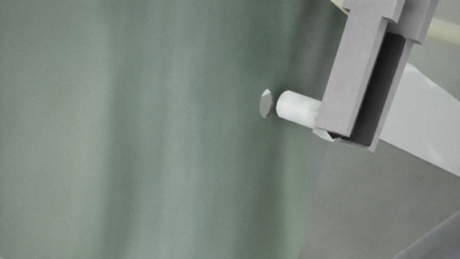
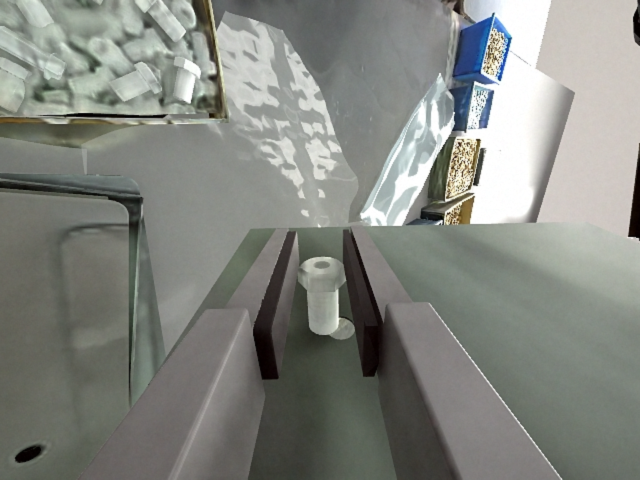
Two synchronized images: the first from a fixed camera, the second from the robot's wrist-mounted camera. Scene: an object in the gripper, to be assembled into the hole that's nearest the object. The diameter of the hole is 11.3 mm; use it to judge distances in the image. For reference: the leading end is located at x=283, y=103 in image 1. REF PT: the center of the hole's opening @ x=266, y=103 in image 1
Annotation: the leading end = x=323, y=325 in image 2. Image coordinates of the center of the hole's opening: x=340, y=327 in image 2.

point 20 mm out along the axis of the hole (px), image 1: x=312, y=110
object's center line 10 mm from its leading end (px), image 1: x=304, y=110
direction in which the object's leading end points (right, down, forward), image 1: [-0.81, -0.30, 0.50]
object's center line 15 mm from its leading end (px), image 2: x=322, y=290
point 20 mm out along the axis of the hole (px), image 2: x=340, y=286
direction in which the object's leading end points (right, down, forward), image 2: [0.03, 0.94, 0.33]
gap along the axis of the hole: 3.7 mm
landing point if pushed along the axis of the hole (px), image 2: x=324, y=332
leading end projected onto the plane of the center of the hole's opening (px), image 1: x=274, y=102
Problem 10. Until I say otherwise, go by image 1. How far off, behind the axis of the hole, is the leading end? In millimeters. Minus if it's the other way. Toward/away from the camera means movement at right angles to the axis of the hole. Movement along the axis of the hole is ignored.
6.7
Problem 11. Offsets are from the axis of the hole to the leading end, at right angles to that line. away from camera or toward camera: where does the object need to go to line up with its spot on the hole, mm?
toward camera, 6.7 mm
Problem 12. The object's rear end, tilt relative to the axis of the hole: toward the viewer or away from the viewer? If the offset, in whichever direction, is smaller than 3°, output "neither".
neither
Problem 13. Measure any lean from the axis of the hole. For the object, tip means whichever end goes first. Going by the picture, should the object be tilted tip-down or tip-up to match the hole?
tip-down
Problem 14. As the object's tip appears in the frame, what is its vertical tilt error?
Tip tilted up
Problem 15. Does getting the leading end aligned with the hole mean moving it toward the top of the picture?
no
